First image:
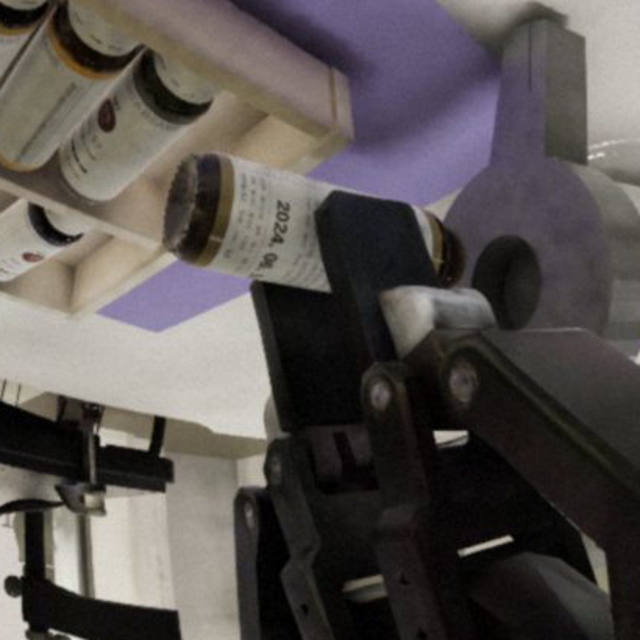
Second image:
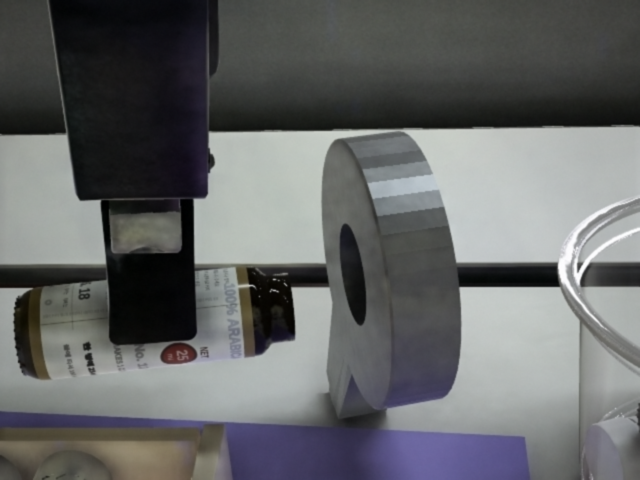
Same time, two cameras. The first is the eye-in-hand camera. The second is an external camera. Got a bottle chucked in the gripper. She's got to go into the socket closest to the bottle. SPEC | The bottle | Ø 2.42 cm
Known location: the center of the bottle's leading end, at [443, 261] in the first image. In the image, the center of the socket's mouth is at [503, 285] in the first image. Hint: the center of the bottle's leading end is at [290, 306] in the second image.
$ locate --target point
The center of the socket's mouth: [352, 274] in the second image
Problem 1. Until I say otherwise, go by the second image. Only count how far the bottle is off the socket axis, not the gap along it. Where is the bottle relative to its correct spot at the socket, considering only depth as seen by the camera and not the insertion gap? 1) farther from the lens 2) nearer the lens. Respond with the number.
1

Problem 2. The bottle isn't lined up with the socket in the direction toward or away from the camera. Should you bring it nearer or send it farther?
Nearer

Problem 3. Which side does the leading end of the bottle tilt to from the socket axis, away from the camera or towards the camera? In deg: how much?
3° towards

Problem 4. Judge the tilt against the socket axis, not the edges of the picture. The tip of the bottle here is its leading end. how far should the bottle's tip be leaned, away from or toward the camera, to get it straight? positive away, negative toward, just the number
+3°

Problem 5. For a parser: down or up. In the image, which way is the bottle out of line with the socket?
down

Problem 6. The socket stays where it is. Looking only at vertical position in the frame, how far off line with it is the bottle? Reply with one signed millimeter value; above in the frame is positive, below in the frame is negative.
-6.0 mm

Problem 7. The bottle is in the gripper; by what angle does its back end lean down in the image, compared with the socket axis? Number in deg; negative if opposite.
-3

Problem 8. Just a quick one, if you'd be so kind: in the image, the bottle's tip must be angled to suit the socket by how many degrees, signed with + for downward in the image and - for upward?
-3°
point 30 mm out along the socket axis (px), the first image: [409, 275]
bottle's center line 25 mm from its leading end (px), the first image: [362, 245]
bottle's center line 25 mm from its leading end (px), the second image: [197, 316]
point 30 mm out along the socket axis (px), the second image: [242, 291]
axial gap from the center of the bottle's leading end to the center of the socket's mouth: 1.76 cm
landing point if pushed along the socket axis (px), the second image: [354, 296]
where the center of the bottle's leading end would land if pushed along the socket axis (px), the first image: [495, 267]

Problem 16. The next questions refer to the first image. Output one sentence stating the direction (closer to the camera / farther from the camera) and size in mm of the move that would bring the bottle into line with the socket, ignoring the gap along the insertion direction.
Move it 4.4 mm closer to the camera.

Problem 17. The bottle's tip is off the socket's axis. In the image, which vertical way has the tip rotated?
Down

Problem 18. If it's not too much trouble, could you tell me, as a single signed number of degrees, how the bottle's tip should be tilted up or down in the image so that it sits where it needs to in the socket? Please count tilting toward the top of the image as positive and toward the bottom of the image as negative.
+2°

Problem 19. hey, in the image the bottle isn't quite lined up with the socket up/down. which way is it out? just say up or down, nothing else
up
